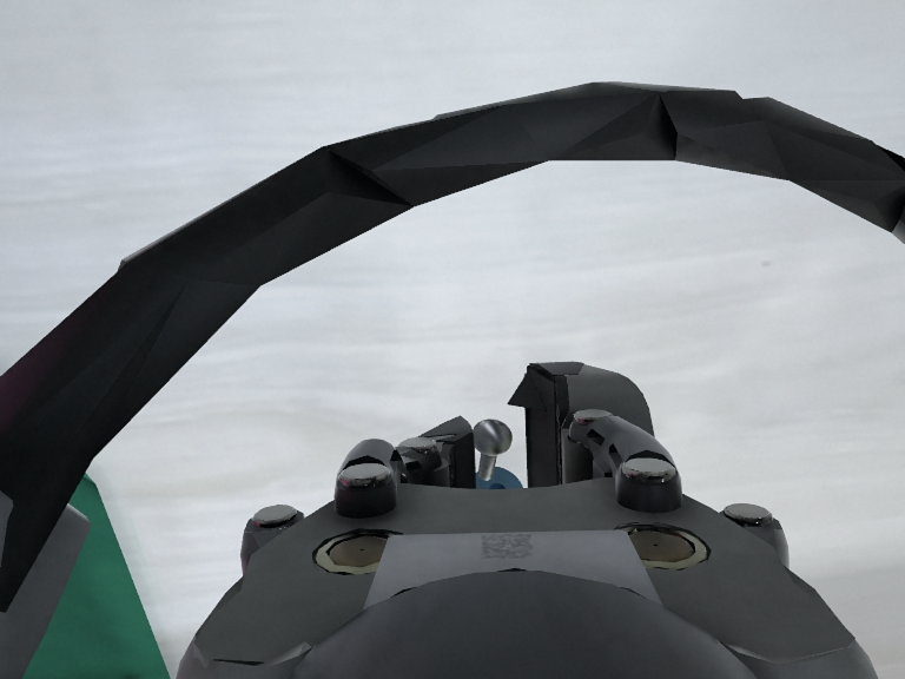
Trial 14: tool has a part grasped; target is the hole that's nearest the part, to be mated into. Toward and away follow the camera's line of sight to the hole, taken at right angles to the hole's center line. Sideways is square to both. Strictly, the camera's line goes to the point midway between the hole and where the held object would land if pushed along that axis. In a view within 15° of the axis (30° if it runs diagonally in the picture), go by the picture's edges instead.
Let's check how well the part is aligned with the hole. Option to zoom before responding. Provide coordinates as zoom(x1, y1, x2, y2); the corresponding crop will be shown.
zoom(400, 400, 530, 530)
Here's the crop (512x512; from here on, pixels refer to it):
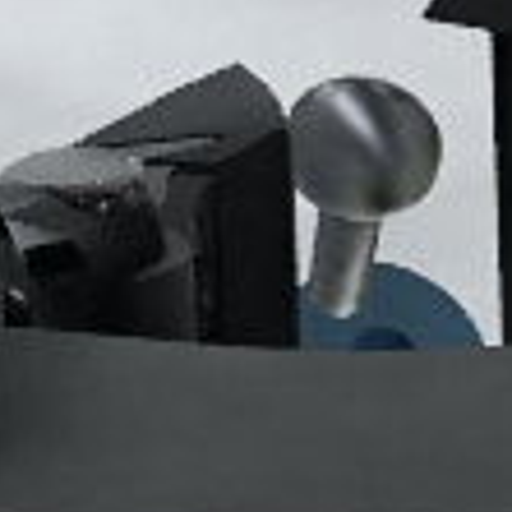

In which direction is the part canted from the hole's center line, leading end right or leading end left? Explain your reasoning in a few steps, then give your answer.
Leading end at (336, 294)
20 mm back along its center line: (360, 151)
If it were straight, that would be at (421, 164)
The difference has a component of 57.0 px left
At about 13.96 px/mm, that's 57.0 / 13.96 = 4.1 mm
Its back end leans asin(4.1 / 20) = 12° that way, so its leading end points right
Final answer: Right

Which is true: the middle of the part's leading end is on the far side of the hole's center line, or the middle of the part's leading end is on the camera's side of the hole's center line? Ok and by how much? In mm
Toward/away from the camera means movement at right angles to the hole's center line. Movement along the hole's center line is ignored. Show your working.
Leading end at (336, 294), hole at (386, 362)
Gap along the axis ≈ 14.8 mm
Pushed straight in, it lands at (282, 377)
Its miss has a component of 74.0 px towards the camera
Scale that way ≈ 10.27 px/mm
Offset = 74.0 / 10.27 = 7.2 mm
Final answer: 7.2 mm to the camera's side

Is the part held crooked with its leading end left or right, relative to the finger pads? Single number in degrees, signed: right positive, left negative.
-7

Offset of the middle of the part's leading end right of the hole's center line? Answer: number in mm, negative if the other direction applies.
-6.3

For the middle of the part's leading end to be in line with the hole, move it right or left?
Right

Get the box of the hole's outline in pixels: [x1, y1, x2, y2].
[350, 326, 423, 398]

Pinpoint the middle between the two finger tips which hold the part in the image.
(366, 203)

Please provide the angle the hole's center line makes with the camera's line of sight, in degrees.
33

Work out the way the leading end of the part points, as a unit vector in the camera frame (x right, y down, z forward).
[-0.05, 0.68, 0.74]

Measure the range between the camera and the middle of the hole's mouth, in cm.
21.2 cm
